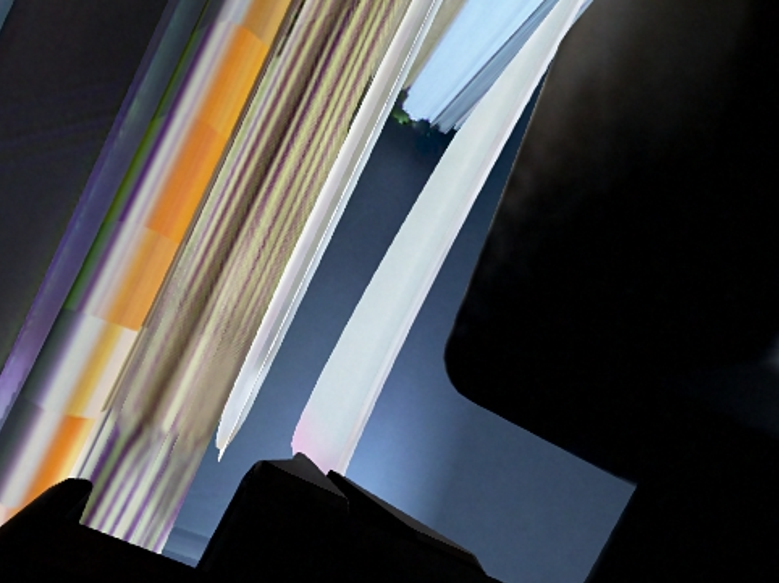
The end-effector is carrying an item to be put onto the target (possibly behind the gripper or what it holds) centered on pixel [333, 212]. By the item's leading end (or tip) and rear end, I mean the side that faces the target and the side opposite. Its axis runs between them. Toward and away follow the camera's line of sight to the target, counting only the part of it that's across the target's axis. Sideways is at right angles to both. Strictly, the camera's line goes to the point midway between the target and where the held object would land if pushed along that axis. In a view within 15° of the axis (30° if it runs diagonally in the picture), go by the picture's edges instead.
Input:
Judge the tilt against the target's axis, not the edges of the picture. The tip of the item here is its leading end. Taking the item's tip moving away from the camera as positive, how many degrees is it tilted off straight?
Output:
4°
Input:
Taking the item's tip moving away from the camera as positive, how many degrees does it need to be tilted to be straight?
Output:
-4°
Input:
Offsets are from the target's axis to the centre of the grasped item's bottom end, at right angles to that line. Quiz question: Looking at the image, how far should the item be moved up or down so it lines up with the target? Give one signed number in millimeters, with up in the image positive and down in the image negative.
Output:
+12.6 mm
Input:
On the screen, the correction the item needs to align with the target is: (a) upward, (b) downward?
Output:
(a) upward
